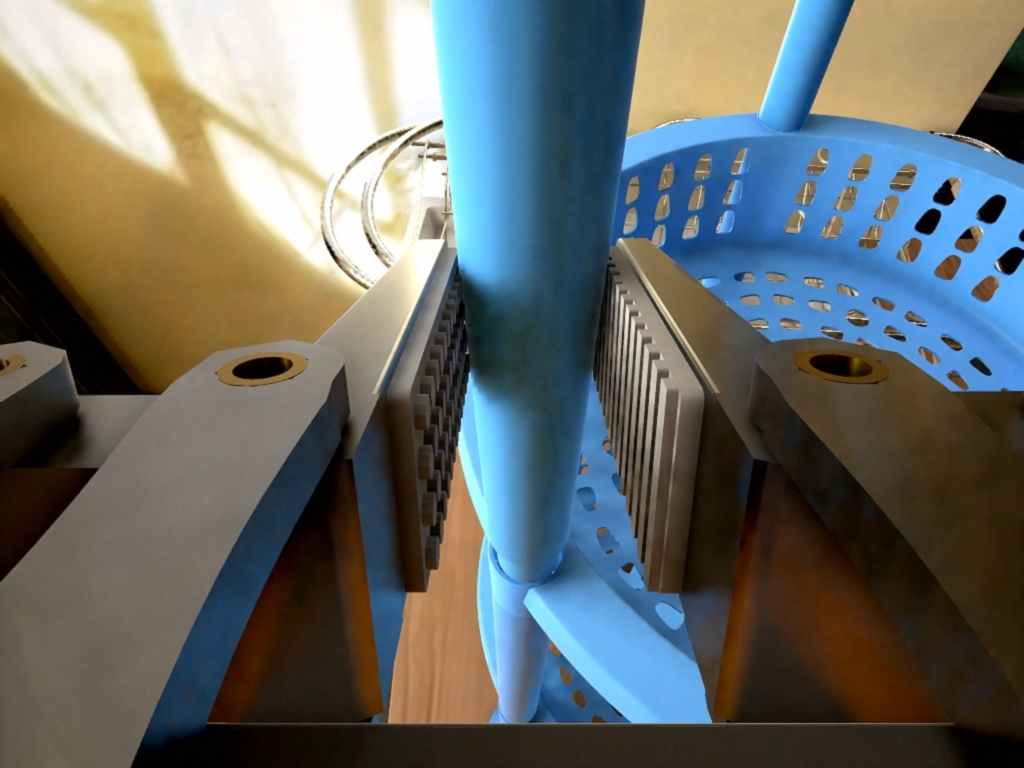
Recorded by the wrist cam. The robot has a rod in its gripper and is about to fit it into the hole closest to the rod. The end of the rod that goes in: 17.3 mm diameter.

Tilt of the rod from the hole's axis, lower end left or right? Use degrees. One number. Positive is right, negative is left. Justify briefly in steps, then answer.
Lower end at (528, 553)
50 mm back along its center line: (529, 468)
If it were straight, that would be at (533, 468)
The difference has a component of 4.1 px left
At about 4.54 px/mm, that's 4.1 / 4.54 = 0.9 mm
Its top leans asin(0.9 / 50) = 1° that way, so its lower end points right
=> 1

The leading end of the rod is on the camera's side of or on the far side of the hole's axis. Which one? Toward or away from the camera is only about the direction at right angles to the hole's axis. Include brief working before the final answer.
Lower end at (528, 553), hole at (528, 548)
Gap along the axis ≈ 1.4 mm
Pushed straight in, it lands at (528, 555)
Its miss has a component of 7.6 px towards the camera
Scale that way ≈ 3.38 px/mm
Offset = 7.6 / 3.38 = 2.2 mm
=> Camera's side
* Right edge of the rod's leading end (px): (558, 555)
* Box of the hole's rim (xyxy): [493, 516, 562, 581]
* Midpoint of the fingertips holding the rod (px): (532, 317)
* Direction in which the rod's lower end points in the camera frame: [0.01, 0.58, 0.81]
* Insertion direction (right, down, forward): [0.00, 0.58, 0.81]
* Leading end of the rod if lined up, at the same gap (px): (528, 546)
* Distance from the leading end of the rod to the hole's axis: 2.3 mm
